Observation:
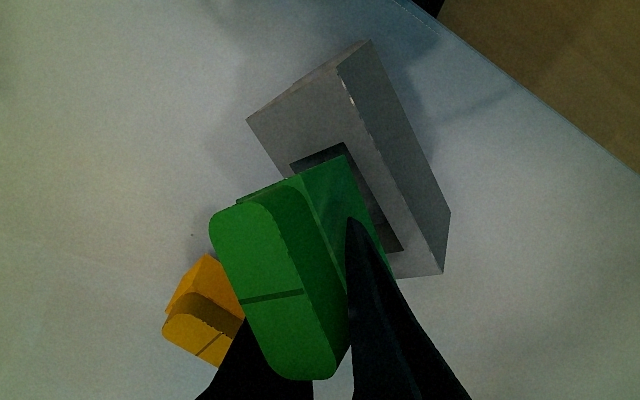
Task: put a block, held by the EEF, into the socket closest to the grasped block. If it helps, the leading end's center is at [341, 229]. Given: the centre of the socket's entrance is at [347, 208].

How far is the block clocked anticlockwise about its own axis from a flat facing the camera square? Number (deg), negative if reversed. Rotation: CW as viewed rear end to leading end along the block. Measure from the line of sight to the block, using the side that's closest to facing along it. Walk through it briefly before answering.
Across its leading end, its midline runs from [315, 166] to [367, 290]
Square to the camera, that would run from [295, 180] to [389, 281]
So it's rolled about 24° clockwise
Answer: -24
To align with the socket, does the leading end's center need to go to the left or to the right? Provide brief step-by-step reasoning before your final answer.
Leading end at [341, 229], socket at [347, 208]
Gap along the axis ≈ 14.9 mm
Pushed straight in, it lands at [351, 210]
Its miss has a component of 4.8 px to the right
Scale that way ≈ 2.07 px/mm
Offset = 4.8 / 2.07 = 2.3 mm
Answer: Left
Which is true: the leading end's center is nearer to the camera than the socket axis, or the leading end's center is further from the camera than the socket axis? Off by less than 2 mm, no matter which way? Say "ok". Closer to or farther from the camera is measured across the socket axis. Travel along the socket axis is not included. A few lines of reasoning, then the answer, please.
Leading end at [341, 229], socket at [347, 208]
Gap along the axis ≈ 14.9 mm
Pushed straight in, it lands at [351, 210]
Its miss has a component of 0.2 px further from the camera
Scale that way ≈ 1.55 px/mm
Offset = 0.2 / 1.55 = 0.1 mm
Answer: ok
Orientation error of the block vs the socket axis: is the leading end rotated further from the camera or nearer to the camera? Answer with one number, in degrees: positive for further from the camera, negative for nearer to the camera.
14
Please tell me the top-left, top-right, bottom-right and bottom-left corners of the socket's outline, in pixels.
[288, 164], [343, 141], [404, 250], [350, 259]
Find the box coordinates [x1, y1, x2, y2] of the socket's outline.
[288, 141, 404, 259]
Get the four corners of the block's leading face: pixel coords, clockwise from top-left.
[288, 177], [344, 153], [398, 285], [339, 295]
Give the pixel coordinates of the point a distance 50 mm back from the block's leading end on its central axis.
[281, 285]
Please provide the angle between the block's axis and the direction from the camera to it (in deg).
32°
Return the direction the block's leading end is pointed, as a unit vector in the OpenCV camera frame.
[0.44, -0.28, 0.85]
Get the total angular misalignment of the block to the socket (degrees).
18°
